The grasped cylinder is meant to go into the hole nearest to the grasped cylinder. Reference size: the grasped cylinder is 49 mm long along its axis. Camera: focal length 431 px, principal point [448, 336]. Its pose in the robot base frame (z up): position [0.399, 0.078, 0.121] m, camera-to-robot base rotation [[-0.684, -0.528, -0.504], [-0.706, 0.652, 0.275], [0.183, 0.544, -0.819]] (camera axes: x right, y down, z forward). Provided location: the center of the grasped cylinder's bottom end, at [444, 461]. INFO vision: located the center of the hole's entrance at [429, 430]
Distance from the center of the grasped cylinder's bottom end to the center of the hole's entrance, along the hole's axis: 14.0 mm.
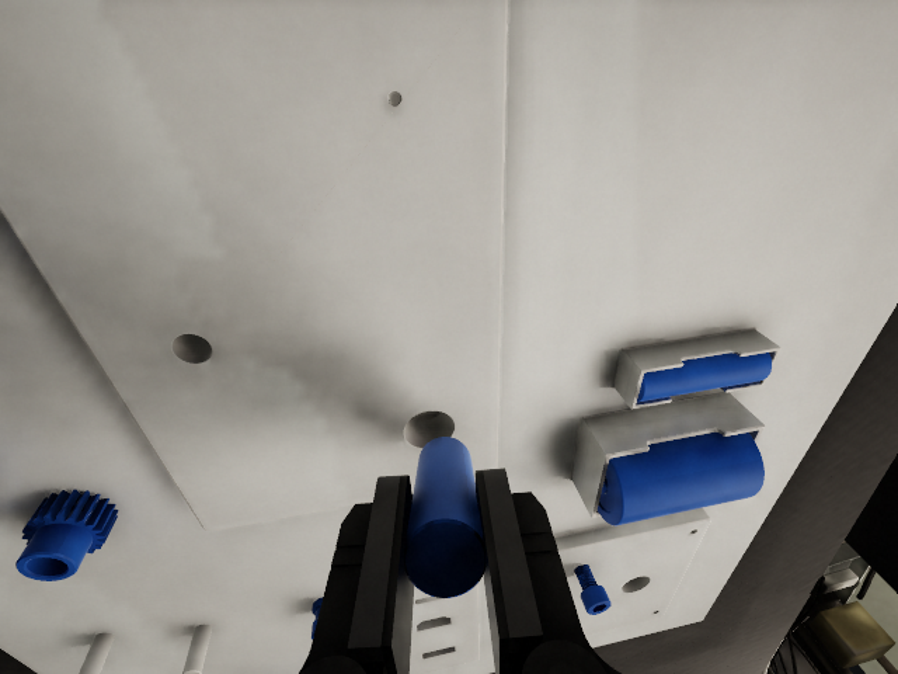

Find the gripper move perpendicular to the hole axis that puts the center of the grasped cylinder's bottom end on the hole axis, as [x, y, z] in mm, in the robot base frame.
[1.7, 2.1, 0.0]
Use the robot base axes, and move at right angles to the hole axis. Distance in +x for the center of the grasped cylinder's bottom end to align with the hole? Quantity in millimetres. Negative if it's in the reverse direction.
2
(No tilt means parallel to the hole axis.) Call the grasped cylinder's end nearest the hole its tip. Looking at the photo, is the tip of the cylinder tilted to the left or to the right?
To the right.
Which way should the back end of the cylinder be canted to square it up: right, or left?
It should be canted right.
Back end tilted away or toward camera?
toward
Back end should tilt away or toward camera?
away
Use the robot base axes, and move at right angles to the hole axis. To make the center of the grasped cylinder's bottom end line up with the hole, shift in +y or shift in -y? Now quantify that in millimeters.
+y, 2 mm
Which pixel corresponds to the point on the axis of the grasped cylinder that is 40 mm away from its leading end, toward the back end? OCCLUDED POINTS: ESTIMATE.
[445, 533]
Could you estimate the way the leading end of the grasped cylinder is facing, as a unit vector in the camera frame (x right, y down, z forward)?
[-0.01, -0.09, 1.00]
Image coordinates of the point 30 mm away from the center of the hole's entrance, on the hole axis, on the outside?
[445, 509]
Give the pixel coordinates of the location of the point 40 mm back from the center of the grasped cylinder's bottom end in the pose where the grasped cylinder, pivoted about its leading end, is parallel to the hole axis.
[475, 598]
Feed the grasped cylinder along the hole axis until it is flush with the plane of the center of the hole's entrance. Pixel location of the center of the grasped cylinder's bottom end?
[437, 428]
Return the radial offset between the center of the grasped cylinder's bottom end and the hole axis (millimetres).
3 mm
